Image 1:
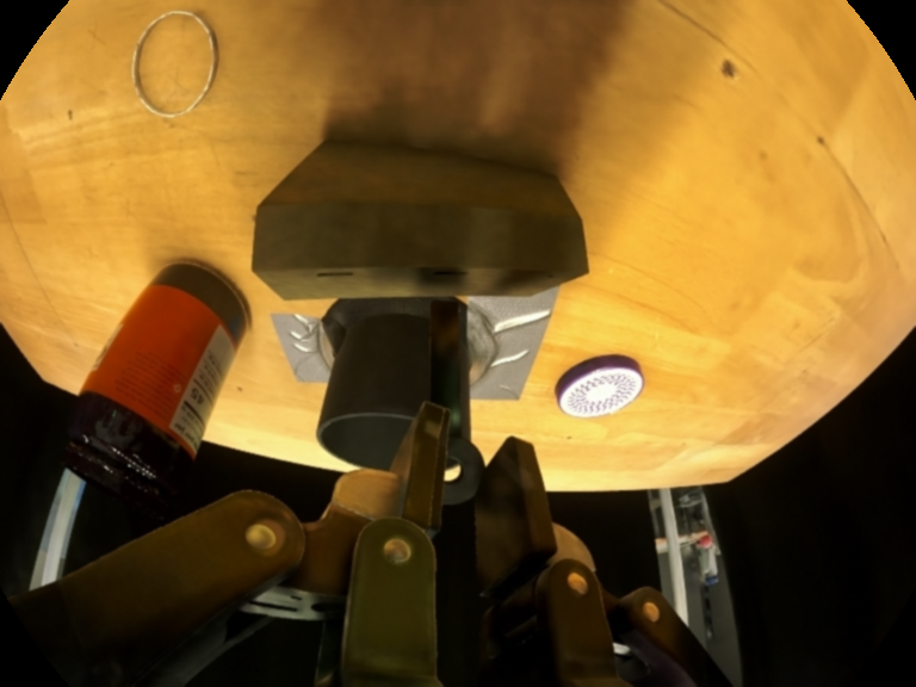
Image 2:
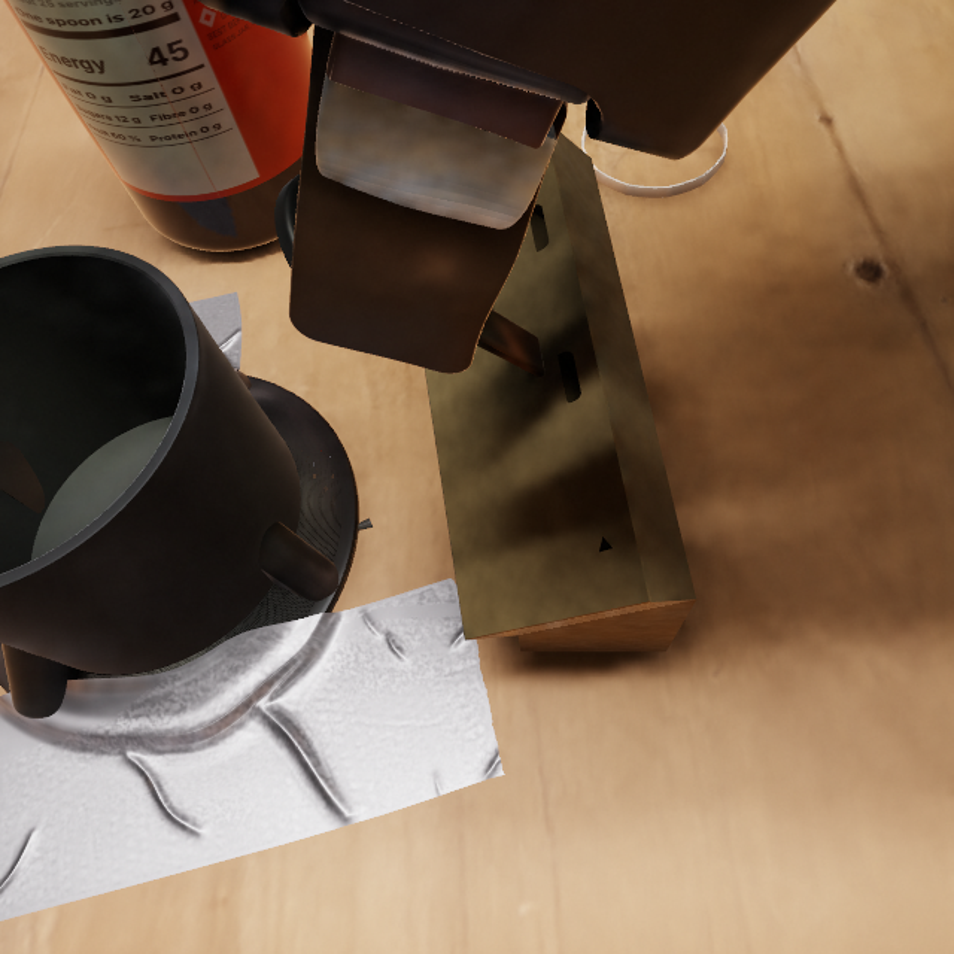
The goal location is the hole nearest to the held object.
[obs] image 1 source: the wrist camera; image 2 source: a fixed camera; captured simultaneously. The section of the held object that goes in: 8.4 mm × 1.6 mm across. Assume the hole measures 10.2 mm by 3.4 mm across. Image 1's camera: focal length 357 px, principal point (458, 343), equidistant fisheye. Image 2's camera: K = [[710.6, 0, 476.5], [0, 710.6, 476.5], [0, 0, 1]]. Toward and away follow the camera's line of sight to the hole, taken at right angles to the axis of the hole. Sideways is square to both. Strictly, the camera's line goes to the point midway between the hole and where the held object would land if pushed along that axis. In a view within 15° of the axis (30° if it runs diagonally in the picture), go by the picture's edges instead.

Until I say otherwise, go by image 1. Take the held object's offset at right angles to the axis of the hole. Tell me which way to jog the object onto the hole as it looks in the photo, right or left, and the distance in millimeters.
Right, 2.3 millimeters

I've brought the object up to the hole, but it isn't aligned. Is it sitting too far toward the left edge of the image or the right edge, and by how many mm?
The left edge, 2.3 mm

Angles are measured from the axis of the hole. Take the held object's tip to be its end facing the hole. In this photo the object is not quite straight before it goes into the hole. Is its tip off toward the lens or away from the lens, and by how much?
Away from the lens, 5°
